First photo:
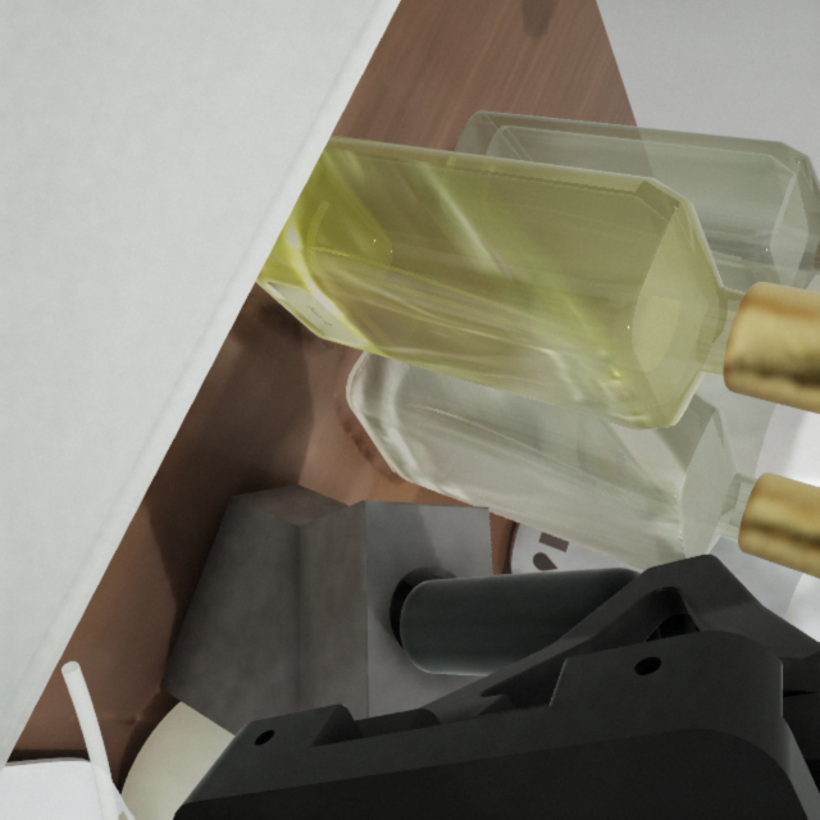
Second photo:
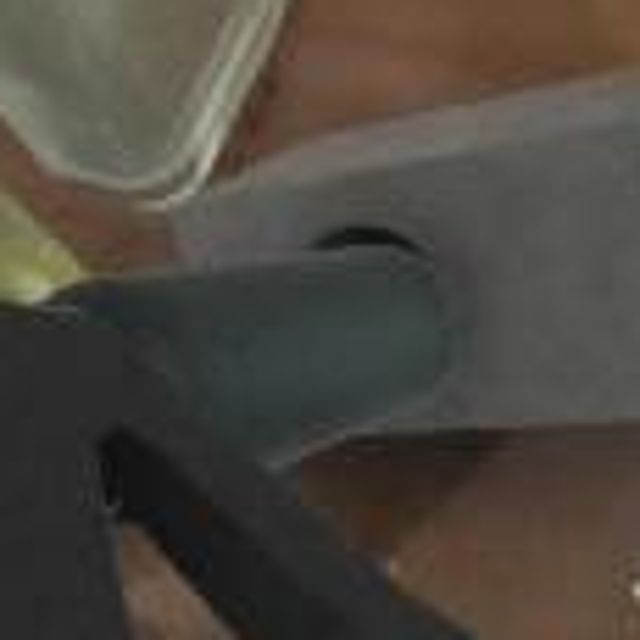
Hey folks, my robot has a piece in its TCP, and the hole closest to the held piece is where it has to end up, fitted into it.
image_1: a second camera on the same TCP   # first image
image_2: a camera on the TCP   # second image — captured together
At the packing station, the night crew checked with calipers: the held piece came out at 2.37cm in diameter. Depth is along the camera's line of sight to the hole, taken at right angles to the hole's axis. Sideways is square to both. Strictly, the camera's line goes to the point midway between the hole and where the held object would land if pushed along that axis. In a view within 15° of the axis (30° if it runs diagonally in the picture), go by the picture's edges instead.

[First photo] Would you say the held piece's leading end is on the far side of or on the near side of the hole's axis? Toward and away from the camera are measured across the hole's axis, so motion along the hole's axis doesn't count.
near side
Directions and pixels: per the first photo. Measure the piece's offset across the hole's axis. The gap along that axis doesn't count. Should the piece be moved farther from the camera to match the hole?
Yes
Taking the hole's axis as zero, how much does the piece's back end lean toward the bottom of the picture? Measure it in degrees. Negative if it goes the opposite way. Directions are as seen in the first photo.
4
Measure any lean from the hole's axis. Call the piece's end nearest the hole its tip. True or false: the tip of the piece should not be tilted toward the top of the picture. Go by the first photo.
True
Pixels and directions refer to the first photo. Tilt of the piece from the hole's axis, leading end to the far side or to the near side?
near side
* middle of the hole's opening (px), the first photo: [432, 614]
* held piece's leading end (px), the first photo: [430, 626]
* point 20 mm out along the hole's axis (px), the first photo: [470, 608]
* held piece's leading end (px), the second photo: [384, 329]
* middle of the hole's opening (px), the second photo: [368, 311]
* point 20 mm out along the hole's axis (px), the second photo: [302, 364]
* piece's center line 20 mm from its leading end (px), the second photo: [316, 347]
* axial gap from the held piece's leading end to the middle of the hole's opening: 2.6 mm
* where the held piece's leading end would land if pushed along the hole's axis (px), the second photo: [392, 323]
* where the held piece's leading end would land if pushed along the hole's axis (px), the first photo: [425, 626]
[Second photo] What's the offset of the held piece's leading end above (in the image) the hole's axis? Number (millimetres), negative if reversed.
-3.5
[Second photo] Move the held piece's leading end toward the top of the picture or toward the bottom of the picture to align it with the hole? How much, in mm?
3.5 mm up
